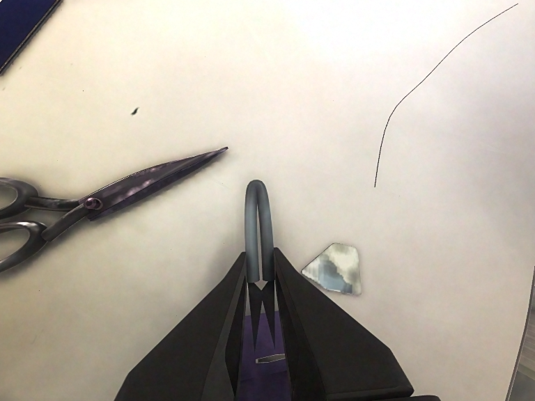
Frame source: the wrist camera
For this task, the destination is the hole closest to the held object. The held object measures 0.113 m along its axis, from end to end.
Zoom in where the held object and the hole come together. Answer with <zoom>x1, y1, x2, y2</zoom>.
<zoom>200, 260, 320, 380</zoom>
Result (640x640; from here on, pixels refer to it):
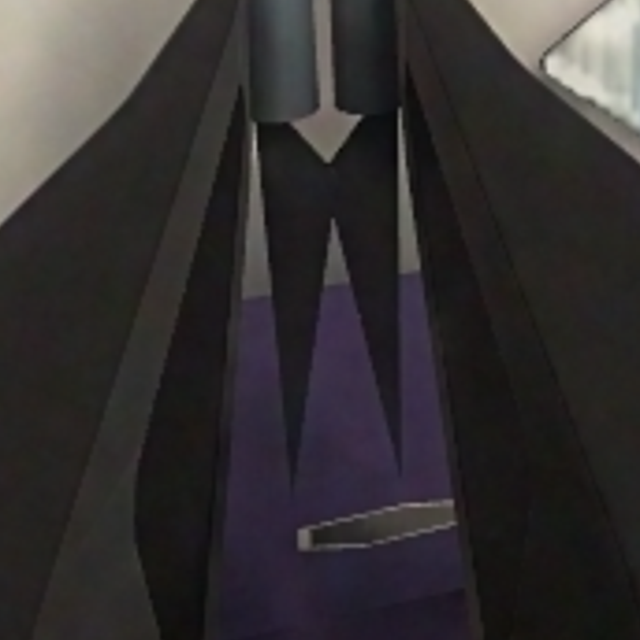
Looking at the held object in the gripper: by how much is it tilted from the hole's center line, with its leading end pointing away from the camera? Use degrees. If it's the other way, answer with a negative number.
-2
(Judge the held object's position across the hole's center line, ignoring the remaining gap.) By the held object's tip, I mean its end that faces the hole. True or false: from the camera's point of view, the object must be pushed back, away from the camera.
False
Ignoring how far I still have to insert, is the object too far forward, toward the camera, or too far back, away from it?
It's too far back.
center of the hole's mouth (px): (386, 524)
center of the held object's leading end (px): (346, 486)
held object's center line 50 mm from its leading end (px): (323, 40)
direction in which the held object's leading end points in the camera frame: [0.06, 0.98, -0.18]
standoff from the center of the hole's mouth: 2.6 mm
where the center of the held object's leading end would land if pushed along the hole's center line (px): (348, 511)
